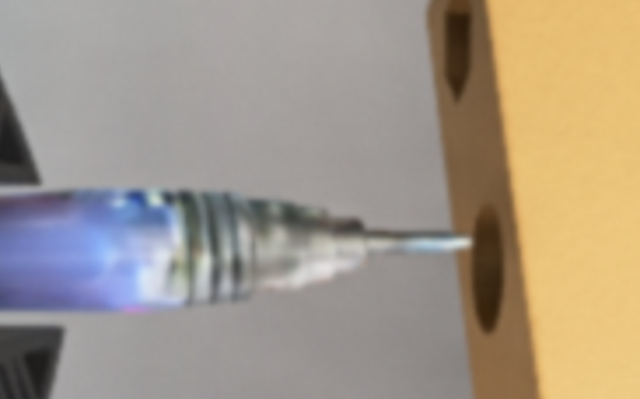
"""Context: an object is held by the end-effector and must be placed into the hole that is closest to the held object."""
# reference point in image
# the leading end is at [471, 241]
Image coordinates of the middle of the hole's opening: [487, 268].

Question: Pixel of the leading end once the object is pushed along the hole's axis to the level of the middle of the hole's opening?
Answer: [505, 242]

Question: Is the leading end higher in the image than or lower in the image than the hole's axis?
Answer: higher

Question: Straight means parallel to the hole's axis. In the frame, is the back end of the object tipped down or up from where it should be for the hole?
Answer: down

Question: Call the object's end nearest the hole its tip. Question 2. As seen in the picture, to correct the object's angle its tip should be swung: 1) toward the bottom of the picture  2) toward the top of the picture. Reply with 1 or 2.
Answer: 1

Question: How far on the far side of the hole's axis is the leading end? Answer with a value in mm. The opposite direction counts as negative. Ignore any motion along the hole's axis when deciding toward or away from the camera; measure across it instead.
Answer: -7.2

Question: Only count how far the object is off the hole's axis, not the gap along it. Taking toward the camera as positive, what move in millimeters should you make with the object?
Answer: -7.2 mm

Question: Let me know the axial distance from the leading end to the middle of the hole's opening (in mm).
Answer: 3.4

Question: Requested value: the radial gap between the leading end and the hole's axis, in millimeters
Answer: 7.7
